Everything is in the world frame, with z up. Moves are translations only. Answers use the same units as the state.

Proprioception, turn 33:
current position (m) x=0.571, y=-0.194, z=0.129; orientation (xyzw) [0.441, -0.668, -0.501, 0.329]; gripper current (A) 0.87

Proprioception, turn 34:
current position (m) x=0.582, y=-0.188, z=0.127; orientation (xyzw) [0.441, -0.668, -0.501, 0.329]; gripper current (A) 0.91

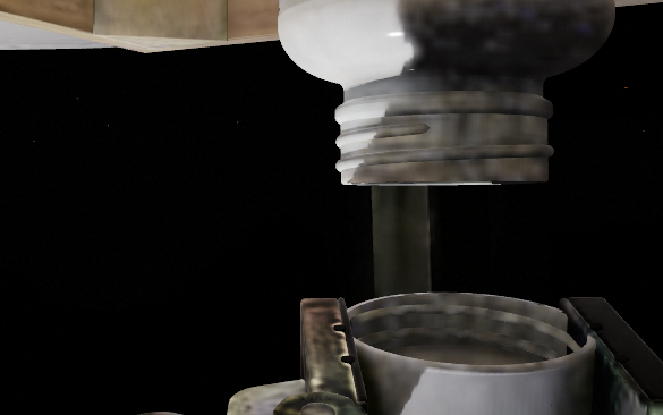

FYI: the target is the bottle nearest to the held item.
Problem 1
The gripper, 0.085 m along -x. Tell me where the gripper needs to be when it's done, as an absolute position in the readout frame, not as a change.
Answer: x=0.497, y=-0.188, z=0.127
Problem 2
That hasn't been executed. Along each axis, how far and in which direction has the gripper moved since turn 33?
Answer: x=0.011, y=0.006, z=-0.002
